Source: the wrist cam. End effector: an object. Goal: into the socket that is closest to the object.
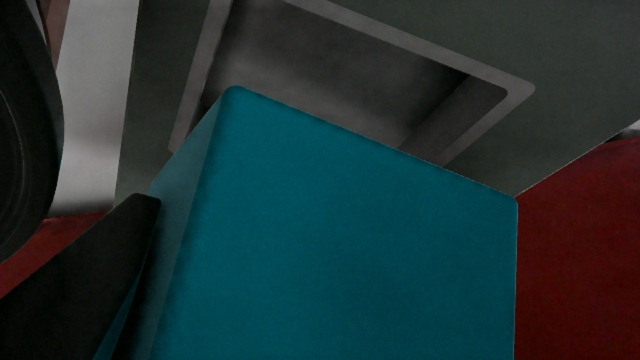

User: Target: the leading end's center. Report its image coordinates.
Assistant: (311, 185)
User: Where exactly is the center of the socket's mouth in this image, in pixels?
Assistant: (322, 124)
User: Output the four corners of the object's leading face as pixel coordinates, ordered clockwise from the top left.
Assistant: (234, 67), (521, 196), (350, 244), (153, 176)
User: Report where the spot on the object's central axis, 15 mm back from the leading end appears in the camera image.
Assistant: (290, 282)
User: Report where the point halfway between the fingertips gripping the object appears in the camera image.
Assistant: (304, 251)
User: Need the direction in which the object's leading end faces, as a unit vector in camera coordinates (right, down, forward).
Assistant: [0.19, -0.91, 0.37]
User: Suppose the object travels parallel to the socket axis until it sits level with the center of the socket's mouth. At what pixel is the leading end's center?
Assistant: (325, 113)
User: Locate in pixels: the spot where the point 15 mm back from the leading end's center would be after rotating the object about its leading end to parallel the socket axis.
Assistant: (293, 277)
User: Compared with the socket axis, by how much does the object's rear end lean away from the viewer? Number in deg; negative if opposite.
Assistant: 11
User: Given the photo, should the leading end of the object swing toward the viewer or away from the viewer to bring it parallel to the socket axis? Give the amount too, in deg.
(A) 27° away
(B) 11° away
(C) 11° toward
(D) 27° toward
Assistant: B
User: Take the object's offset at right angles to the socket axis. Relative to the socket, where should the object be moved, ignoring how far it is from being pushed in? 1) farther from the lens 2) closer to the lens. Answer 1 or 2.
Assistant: 1
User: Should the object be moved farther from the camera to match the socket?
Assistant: Yes
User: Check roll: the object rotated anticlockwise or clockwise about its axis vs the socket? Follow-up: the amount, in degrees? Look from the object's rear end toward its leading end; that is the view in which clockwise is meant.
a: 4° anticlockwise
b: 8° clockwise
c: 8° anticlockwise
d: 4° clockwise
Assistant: b
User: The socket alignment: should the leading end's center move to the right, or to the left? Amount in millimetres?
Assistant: 0 mm
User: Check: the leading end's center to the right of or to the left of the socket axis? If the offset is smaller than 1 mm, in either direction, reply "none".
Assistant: none
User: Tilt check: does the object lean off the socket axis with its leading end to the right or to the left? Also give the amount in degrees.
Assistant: 1° right
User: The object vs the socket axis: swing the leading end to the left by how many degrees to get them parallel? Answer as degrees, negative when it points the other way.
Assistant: 1
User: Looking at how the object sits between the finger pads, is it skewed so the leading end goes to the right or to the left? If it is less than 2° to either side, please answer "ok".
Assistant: ok
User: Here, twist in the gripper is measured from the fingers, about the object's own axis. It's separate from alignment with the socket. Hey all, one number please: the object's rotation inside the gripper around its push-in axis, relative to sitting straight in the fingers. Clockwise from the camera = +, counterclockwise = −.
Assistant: 7°
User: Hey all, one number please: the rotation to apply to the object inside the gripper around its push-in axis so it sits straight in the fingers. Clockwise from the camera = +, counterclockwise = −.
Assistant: -7°
